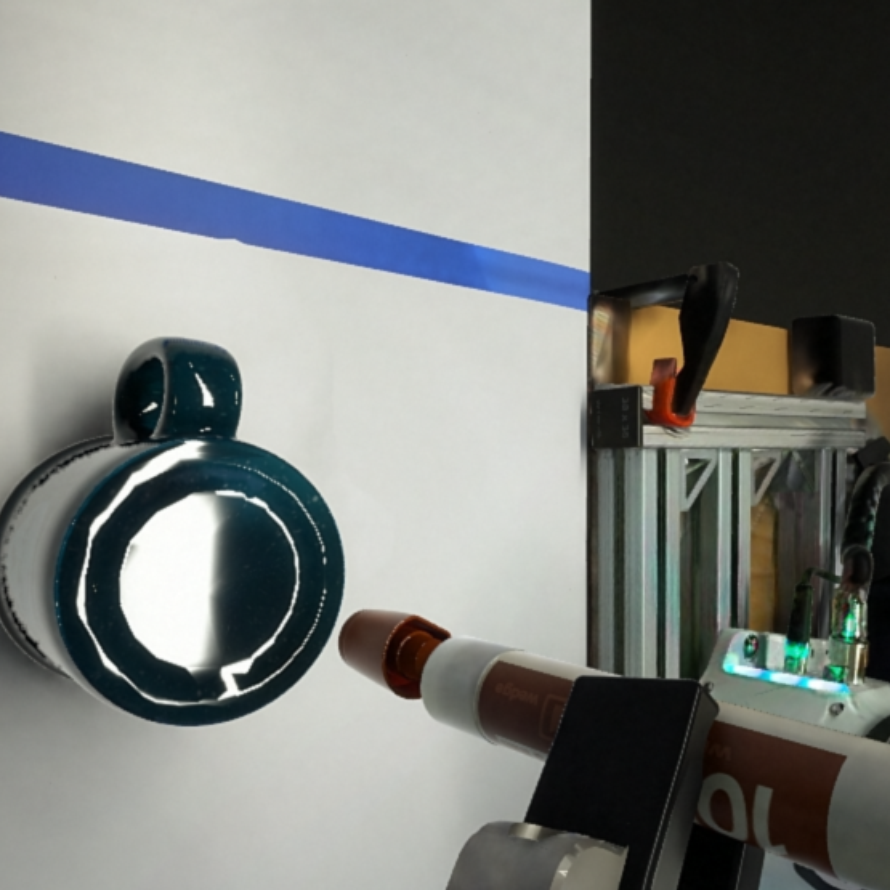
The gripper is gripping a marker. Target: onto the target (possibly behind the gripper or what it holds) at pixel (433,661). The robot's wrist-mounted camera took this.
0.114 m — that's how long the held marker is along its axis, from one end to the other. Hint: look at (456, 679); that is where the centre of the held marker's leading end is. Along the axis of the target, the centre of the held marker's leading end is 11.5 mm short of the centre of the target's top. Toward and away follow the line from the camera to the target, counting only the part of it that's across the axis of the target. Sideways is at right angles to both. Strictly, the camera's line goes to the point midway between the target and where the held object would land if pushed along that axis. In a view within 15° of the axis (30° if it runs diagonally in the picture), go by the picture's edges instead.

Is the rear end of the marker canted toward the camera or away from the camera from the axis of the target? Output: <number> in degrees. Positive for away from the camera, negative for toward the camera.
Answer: +1
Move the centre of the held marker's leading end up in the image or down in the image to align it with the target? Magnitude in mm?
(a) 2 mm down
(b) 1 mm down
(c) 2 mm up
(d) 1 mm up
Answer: c
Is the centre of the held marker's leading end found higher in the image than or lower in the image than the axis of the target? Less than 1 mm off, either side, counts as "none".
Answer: Lower
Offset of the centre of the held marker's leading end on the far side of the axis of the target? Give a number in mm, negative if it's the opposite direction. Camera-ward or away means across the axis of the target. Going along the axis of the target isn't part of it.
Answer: -2
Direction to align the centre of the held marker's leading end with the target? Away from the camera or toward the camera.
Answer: Away
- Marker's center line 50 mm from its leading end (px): (657, 744)
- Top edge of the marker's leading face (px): (470, 636)
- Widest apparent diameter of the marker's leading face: 92 px
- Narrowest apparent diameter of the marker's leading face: 68 px
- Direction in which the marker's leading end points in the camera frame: [-0.65, -0.04, 0.76]
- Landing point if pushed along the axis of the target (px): (423, 668)
